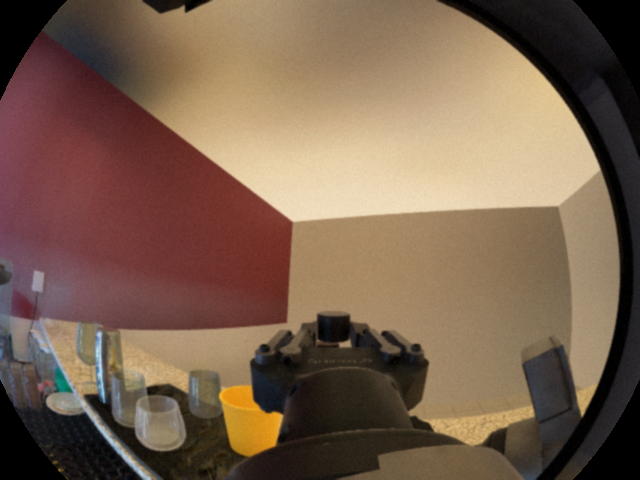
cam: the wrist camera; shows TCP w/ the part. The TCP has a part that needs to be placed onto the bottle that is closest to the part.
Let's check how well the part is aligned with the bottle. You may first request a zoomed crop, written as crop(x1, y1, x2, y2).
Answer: crop(280, 290, 380, 390)
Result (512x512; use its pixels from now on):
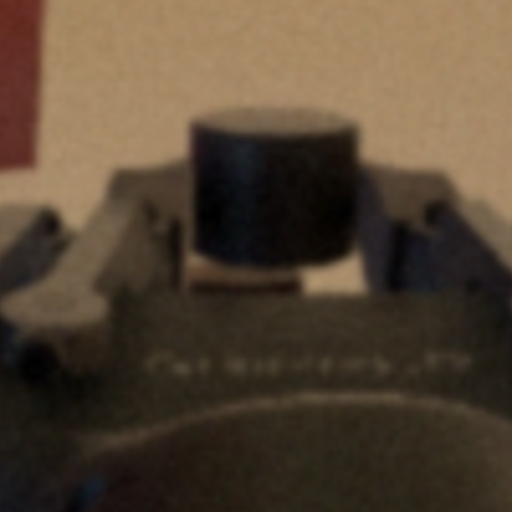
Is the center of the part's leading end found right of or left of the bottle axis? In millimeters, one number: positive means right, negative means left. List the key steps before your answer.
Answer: Lower end at (272, 246), bottle at (230, 272)
Gap along the axis ≈ 6.0 mm
Pushed straight on, it lands at (271, 277)
Its miss has a component of 41.0 px right
Scale that way ≈ 5.43 px/mm
Offset = 41.0 / 5.43 = 7.6 mm
So: 7.6
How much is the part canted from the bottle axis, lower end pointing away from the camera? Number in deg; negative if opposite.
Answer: 8
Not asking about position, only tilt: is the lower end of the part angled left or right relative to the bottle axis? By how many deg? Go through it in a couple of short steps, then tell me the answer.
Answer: Lower end at (272, 246)
20 mm back along its center line: (275, 141)
If it were straight, that would be at (275, 139)
The difference has a component of 1.0 px left
At about 5.51 px/mm, that's 1.0 / 5.51 = 0.2 mm
Its tail end leans asin(0.2 / 20) = 1° that way, so its lower end points right
So: Right, 1°
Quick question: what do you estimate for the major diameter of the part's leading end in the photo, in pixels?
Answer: 169 px
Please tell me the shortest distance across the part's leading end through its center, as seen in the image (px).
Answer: 46 px
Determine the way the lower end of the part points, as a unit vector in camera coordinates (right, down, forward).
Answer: [-0.02, 0.99, -0.13]
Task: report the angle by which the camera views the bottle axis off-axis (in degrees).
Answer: 81°
